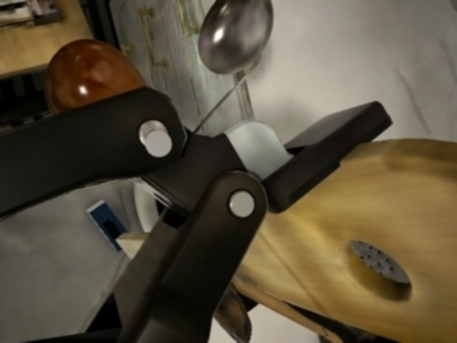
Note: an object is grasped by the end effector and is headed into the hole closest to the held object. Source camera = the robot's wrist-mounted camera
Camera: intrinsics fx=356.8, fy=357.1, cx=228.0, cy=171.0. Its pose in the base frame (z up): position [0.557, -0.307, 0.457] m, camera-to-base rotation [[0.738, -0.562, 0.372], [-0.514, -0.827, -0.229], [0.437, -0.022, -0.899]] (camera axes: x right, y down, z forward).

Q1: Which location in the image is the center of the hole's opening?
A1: [113, 230]

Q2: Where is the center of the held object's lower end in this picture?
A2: [127, 246]

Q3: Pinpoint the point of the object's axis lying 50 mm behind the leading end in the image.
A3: [143, 246]

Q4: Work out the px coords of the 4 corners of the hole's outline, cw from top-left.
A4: [102, 223], [110, 217], [123, 235], [115, 242]

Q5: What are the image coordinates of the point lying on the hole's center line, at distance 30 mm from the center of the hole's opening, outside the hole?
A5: [117, 233]

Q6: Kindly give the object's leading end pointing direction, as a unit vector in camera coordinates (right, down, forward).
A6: [-0.49, 0.18, 0.85]

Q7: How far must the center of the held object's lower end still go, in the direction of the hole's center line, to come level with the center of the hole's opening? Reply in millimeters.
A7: Unclear when looking along the axis: roughly 81 to 127 mm. A look from the side would help.

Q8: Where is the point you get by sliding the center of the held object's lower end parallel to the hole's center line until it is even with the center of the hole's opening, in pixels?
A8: [108, 229]

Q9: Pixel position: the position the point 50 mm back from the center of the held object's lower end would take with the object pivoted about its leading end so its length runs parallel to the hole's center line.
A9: [139, 258]

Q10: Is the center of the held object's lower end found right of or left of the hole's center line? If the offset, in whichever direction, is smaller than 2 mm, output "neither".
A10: Left

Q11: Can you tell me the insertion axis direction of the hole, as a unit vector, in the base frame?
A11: [0.00, 0.00, -1.00]

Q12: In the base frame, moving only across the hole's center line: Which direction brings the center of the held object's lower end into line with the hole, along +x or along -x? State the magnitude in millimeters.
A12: +x, 3.9 mm

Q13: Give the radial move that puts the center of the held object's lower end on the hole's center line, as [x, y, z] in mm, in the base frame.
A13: [3.9, -3.9, 0.0]

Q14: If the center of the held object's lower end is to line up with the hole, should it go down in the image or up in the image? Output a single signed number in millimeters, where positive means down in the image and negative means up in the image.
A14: +1.0

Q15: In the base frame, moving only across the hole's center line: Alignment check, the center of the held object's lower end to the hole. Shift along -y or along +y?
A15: -y

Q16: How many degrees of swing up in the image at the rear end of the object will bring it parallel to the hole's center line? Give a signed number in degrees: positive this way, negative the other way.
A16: -9.3

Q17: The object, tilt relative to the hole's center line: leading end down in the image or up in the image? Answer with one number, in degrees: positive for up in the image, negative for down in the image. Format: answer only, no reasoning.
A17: -9.3

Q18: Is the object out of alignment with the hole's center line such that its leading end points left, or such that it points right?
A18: Left

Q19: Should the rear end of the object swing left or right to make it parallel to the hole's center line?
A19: Left
